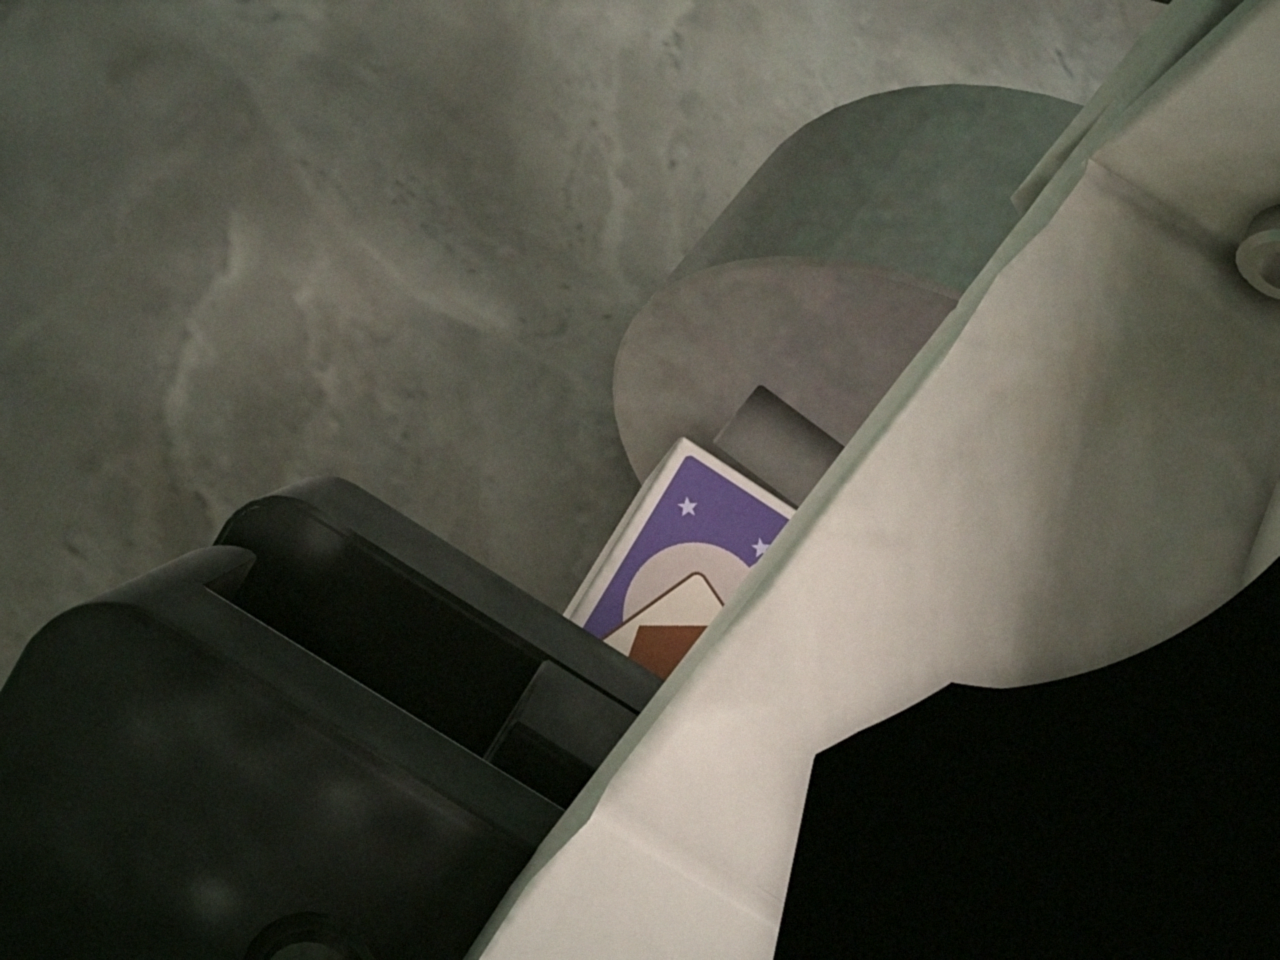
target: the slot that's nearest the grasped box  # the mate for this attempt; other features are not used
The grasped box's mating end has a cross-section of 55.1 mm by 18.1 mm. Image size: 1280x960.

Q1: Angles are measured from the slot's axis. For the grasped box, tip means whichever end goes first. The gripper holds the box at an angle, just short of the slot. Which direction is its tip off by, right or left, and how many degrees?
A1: Left, 4 degrees
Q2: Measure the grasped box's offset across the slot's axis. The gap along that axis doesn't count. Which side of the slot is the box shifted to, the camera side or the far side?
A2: The far side, 11.1 mm.
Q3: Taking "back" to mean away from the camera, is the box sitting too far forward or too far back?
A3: too far back
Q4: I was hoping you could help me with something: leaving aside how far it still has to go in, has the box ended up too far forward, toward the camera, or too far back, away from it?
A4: back
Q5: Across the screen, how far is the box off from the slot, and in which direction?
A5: 7.8 mm to the left
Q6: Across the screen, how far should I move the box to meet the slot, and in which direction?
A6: 7.8 mm to the right
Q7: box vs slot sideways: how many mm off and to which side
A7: 7.8 mm, left
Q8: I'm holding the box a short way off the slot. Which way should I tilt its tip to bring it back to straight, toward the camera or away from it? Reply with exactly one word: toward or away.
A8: away
